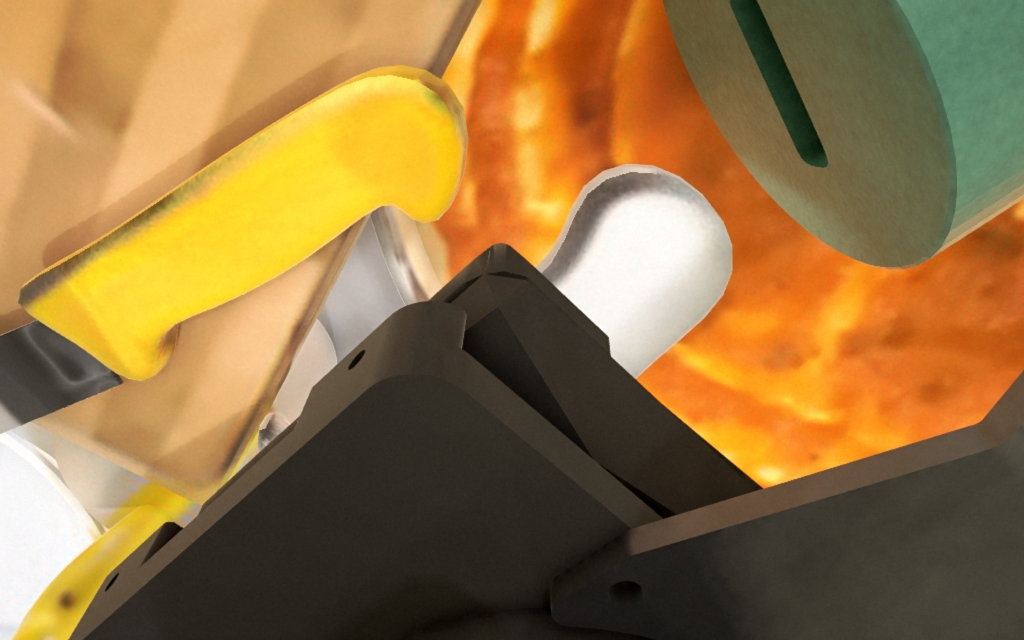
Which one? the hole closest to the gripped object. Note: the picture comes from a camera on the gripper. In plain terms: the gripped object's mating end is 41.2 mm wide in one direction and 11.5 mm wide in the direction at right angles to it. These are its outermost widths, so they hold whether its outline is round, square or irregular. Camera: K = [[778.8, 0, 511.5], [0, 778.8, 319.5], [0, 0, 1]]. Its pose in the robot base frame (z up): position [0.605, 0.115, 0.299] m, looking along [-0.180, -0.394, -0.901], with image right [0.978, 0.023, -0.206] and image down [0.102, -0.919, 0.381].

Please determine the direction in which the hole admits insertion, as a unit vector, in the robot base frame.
[0.77, 0.52, -0.37]

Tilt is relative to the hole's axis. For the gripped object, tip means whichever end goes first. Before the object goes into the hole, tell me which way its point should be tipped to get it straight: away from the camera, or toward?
Away

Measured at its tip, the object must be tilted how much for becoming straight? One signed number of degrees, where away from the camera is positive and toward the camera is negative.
+15°

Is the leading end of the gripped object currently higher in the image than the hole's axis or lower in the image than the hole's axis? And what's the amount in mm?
lower, 13 mm

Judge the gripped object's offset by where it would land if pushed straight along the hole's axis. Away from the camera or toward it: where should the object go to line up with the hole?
Toward it

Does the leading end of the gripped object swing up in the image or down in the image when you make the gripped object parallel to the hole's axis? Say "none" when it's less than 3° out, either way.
down

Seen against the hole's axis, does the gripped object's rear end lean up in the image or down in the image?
down

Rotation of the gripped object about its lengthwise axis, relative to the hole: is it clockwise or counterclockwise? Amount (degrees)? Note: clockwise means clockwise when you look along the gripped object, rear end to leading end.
counterclockwise, 1°

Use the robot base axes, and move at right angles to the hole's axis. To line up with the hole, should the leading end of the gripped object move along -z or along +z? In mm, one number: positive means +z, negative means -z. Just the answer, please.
-1

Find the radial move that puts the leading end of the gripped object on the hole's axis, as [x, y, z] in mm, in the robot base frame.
[-7.9, 11.0, -0.9]

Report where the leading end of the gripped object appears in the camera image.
(709, 202)

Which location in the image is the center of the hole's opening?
(779, 82)

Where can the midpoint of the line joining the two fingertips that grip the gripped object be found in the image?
(540, 333)

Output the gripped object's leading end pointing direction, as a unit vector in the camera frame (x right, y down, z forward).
[0.74, -0.62, -0.26]

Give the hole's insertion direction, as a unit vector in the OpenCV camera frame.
[0.84, -0.54, -0.01]

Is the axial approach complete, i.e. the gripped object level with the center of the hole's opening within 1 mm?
no

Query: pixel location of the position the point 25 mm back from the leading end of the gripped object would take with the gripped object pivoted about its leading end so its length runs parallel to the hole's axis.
(612, 265)

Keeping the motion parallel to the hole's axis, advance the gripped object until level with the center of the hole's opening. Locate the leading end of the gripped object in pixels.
(810, 137)
